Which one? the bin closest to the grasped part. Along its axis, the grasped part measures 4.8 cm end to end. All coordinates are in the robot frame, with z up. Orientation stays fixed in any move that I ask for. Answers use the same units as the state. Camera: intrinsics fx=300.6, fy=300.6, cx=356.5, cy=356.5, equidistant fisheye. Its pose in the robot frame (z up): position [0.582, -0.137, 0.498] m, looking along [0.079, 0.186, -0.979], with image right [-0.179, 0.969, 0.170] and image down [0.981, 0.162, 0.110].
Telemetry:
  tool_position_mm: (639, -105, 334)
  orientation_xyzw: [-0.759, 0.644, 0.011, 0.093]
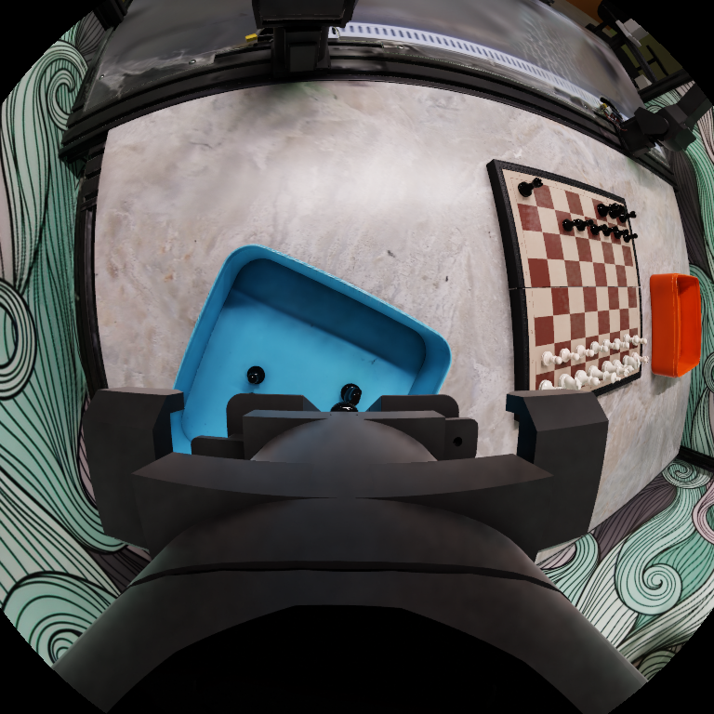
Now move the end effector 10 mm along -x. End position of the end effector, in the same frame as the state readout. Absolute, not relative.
(629, -105, 334)
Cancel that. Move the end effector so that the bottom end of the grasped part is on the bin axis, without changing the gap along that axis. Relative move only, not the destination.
(3, -30, 0)
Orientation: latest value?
[-0.759, 0.644, 0.011, 0.093]
